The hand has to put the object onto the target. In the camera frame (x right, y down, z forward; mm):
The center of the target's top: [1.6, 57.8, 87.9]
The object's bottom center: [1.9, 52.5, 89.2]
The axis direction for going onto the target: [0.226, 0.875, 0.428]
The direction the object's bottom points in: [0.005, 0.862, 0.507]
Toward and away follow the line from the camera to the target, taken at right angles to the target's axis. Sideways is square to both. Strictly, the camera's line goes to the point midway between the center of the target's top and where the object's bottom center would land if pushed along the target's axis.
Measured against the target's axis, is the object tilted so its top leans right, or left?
Right
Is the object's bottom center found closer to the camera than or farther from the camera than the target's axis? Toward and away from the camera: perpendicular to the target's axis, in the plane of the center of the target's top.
Farther
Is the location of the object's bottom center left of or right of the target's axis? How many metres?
Right, 0.0022 m
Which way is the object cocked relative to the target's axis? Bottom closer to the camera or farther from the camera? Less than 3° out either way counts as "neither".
Farther
